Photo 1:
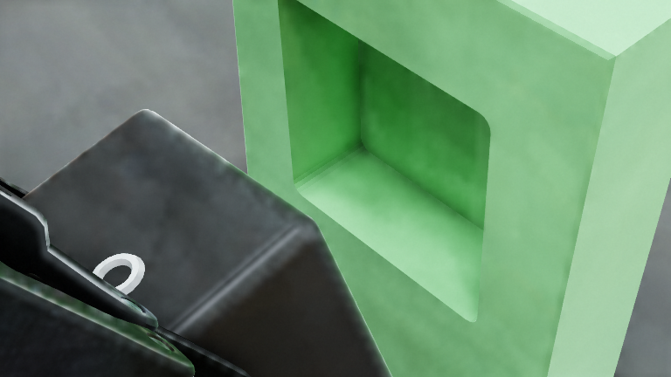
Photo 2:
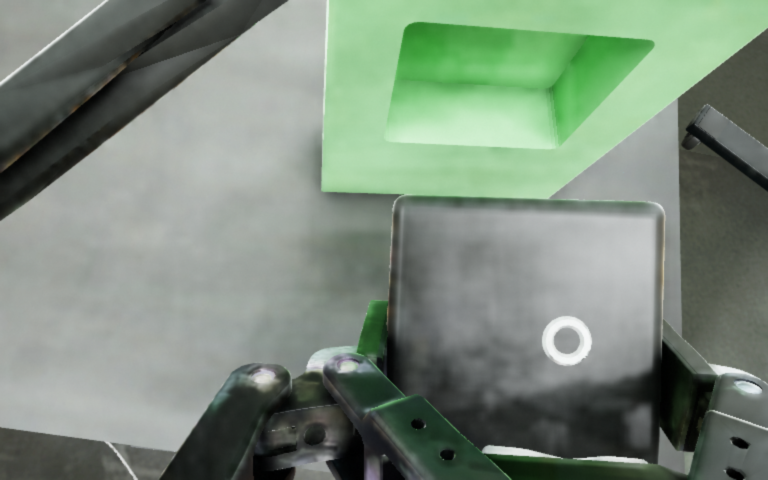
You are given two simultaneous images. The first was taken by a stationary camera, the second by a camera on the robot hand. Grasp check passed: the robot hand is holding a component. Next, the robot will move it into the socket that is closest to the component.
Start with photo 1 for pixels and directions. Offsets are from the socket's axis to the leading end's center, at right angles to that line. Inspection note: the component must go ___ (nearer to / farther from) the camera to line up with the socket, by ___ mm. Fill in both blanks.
Nearer to, 2 mm
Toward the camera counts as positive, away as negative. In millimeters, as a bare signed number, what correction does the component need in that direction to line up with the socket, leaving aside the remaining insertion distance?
2
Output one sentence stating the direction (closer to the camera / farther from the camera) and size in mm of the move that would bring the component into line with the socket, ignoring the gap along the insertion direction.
Move it 2 mm closer to the camera.
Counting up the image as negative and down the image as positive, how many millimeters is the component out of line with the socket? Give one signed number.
+6 mm
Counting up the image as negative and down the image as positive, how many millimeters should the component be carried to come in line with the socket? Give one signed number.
-6 mm
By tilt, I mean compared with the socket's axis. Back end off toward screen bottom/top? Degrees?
Toward screen bottom, 6°
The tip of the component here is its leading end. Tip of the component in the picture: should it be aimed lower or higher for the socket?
lower
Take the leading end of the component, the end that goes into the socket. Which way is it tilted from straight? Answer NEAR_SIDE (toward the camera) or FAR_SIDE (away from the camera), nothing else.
NEAR_SIDE
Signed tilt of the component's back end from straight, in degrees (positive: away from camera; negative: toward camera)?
+11°
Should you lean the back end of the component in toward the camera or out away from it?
toward
